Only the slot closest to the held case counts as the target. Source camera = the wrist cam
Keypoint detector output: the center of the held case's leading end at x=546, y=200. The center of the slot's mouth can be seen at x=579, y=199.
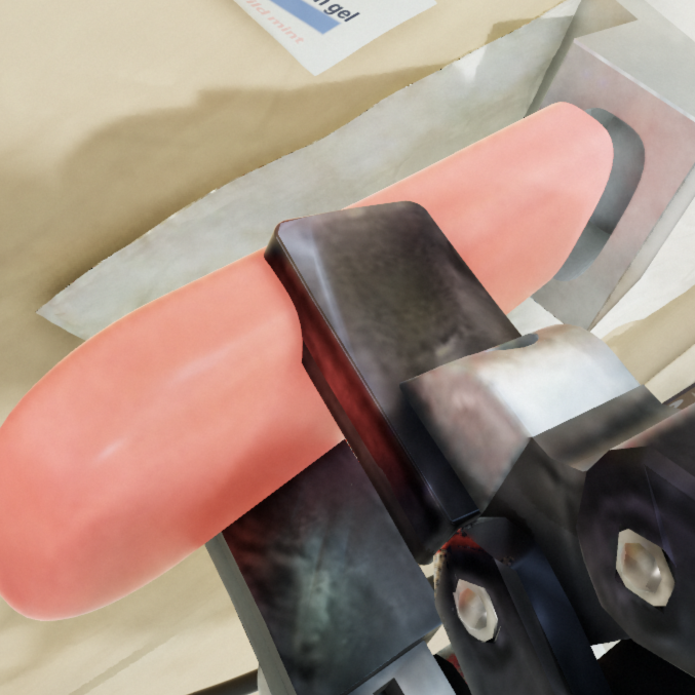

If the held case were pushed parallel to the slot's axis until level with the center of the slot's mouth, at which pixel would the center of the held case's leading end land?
x=586, y=174
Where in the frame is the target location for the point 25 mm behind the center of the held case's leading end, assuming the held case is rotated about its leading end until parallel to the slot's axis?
x=481, y=241
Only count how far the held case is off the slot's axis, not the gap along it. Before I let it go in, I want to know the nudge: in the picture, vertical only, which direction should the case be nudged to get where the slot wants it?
Down
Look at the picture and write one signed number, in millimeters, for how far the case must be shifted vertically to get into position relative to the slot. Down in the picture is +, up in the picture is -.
+6.0 mm
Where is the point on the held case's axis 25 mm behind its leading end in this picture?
x=481, y=242
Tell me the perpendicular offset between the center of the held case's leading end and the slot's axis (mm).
6.2 mm
